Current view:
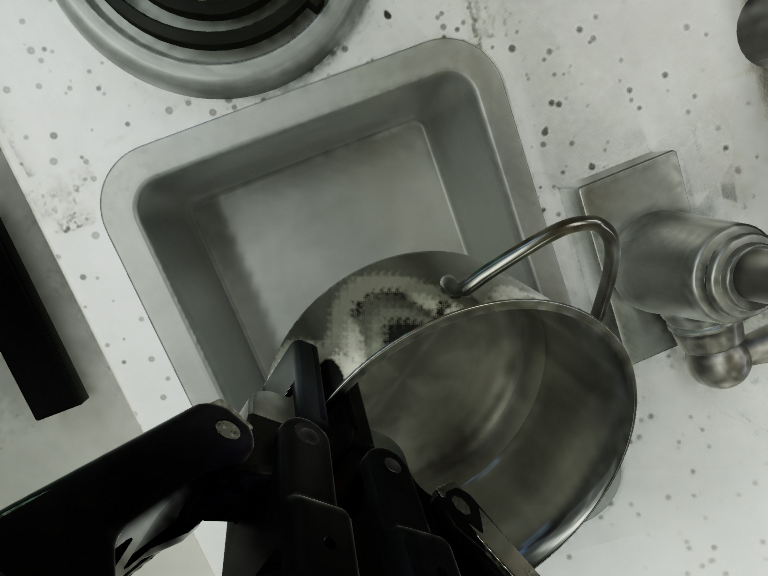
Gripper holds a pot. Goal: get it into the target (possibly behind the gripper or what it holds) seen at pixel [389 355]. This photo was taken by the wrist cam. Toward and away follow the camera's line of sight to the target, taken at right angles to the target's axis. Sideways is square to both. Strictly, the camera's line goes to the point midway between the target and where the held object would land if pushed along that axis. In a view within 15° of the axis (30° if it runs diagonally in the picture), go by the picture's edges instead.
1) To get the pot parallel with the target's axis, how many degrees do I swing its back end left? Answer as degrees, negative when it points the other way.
+4
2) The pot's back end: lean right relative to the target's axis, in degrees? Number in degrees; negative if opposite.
+4
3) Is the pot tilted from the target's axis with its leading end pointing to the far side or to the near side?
near side
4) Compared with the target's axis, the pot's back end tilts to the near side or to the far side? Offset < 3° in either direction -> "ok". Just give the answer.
far side
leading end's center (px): [402, 376]
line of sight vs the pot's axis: 41°
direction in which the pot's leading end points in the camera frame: [-0.35, -0.41, 0.84]
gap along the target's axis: 33.7 mm
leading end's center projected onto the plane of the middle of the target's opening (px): [390, 354]
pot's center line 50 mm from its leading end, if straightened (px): [428, 424]
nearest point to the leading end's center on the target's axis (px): [401, 377]
